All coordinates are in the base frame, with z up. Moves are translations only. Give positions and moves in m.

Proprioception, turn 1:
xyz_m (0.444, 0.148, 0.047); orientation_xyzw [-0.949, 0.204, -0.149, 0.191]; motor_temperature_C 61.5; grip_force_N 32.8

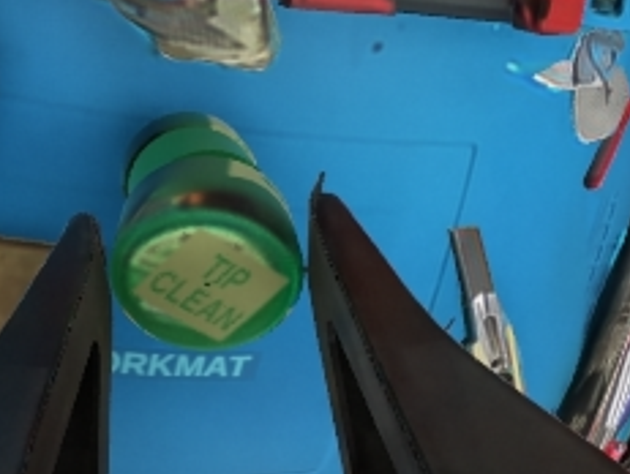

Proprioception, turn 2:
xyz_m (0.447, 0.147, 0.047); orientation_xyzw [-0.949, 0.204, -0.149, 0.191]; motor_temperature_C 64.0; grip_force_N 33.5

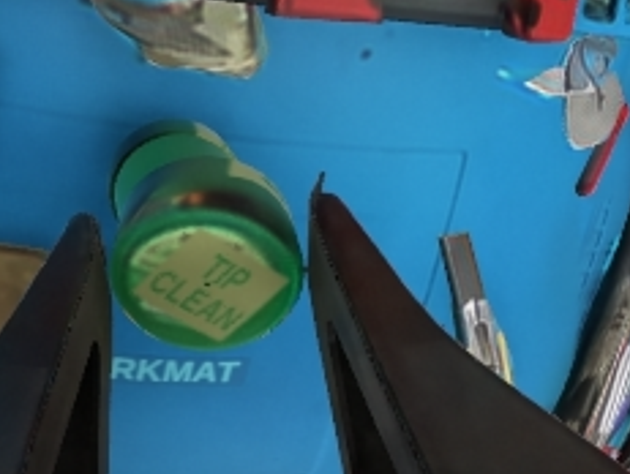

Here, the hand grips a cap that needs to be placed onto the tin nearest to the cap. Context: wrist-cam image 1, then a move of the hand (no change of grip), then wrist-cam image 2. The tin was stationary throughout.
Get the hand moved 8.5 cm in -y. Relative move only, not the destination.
(0.000, -0.085, 0.000)
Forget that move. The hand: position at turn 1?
(0.444, 0.148, 0.047)
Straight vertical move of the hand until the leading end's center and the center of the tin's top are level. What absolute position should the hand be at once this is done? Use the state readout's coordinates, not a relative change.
(0.447, 0.147, 0.037)
